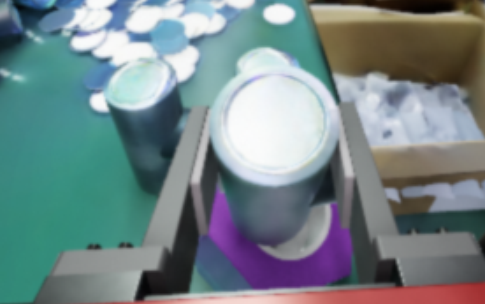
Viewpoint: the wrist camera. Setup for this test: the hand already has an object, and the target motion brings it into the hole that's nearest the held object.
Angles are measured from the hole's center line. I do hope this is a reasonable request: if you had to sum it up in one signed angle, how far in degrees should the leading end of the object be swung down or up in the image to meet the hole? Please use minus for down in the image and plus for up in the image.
-3°
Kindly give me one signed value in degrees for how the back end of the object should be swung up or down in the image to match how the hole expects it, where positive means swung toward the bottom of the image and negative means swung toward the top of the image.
-3°
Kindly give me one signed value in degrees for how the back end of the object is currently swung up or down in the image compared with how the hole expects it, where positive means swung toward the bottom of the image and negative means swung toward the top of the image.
+3°
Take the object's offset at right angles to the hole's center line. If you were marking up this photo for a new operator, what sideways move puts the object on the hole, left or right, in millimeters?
Right, 14 mm
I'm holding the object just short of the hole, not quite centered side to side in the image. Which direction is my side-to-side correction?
Rightward.
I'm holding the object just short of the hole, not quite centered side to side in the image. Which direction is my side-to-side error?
Leftward.
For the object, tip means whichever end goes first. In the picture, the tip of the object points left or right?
right
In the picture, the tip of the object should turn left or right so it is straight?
left
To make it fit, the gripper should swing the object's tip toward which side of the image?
Left
